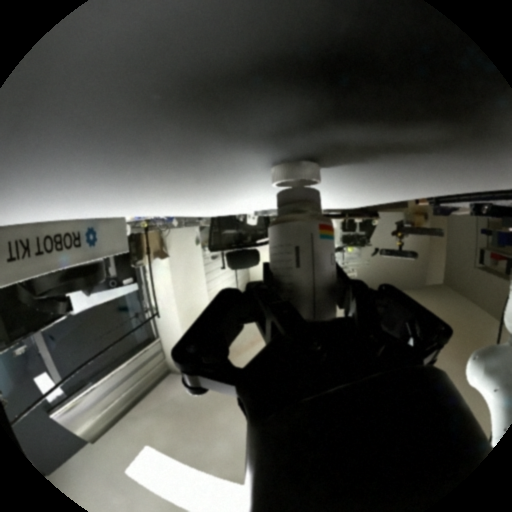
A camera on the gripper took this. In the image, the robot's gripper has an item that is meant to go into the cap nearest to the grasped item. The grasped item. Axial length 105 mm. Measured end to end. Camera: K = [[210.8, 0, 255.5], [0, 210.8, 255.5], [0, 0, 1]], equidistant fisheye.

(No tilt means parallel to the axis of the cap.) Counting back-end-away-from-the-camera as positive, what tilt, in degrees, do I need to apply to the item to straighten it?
12.5 degrees
